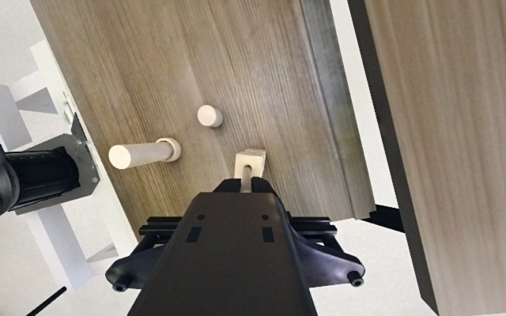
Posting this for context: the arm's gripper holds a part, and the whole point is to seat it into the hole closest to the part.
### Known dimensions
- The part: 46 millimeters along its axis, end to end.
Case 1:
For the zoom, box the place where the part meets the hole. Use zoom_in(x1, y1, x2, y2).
zoom_in(200, 110, 300, 210)
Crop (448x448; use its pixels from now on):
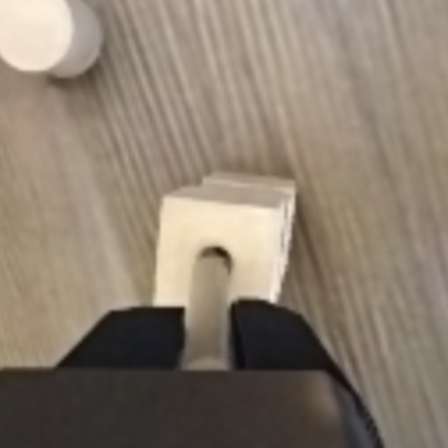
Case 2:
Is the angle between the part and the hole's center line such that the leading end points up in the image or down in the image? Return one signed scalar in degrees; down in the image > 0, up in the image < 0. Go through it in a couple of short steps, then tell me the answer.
Leading end at (208, 273)
30 mm back along its center line: (207, 334)
If it were straight, that would be at (182, 311)
The difference has a component of 22.7 px down in the image
At about 5.17 px/mm, that's 22.7 / 5.17 = 4.4 mm
Its tail end leans asin(4.4 / 30) = 8° that way, so its leading end points up in the image
Answer: -8
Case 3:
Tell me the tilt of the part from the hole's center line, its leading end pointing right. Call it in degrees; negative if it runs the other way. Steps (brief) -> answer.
Leading end at (208, 273)
30 mm back along its center line: (207, 334)
If it were straight, that would be at (182, 311)
The difference has a component of 24.0 px right
At about 5.33 px/mm, that's 24.0 / 5.33 = 4.5 mm
Its tail end leans asin(4.5 / 30) = 9° that way, so its leading end points left
Answer: -9
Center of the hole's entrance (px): (214, 264)
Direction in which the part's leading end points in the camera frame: [-0.03, -0.29, 0.96]
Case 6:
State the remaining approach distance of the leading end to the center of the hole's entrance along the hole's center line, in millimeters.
Hard to tell from this far: roughly 0 to 16 mm. A closer look would settle it.
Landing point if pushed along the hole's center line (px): (216, 262)
